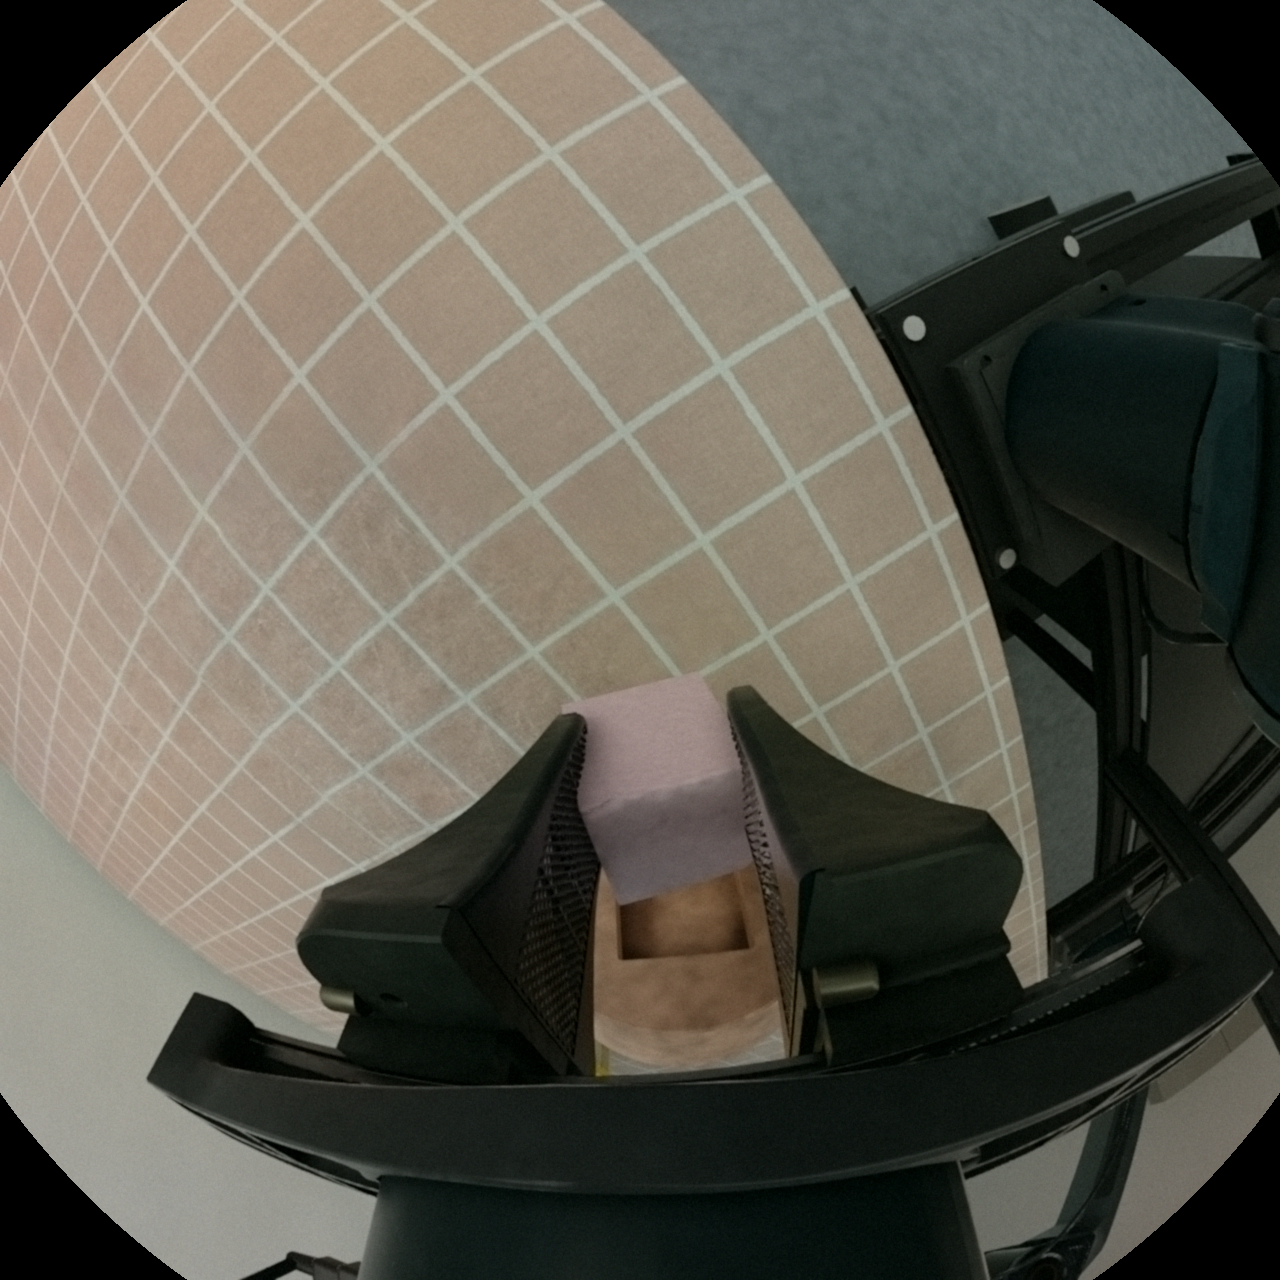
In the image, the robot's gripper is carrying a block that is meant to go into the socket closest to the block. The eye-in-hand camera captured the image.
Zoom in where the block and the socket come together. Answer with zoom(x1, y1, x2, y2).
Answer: zoom(480, 690, 830, 1040)
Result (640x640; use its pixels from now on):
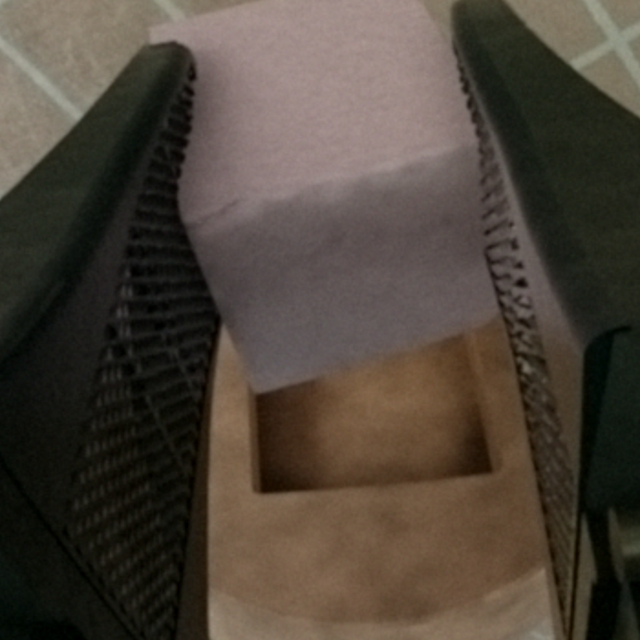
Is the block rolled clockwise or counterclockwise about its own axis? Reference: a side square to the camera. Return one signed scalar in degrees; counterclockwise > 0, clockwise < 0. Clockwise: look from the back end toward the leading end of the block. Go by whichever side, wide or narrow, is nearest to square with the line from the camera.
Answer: 3
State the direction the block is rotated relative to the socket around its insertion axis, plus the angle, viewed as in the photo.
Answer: counterclockwise, 10°
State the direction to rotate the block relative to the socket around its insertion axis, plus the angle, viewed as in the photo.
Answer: clockwise, 10°
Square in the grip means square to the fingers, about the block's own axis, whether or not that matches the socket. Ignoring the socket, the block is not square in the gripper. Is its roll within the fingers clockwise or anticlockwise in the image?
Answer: Anticlockwise
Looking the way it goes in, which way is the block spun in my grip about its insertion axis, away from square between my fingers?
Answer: Counterclockwise
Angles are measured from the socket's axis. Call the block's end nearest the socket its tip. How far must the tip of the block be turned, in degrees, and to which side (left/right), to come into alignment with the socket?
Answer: 6 degrees, left
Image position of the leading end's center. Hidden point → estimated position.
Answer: [351, 260]
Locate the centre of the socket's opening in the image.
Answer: [363, 381]
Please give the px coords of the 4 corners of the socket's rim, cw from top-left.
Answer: [245, 297], [467, 277], [504, 471], [242, 495]
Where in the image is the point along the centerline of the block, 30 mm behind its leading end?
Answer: [308, 87]
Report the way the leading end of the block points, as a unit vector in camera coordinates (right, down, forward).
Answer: [0.20, 0.87, 0.45]
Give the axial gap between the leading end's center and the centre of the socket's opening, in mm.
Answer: 29 mm
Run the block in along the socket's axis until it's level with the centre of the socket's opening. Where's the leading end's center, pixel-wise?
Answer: [362, 381]
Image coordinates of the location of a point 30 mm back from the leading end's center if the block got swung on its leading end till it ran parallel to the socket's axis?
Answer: [334, 87]
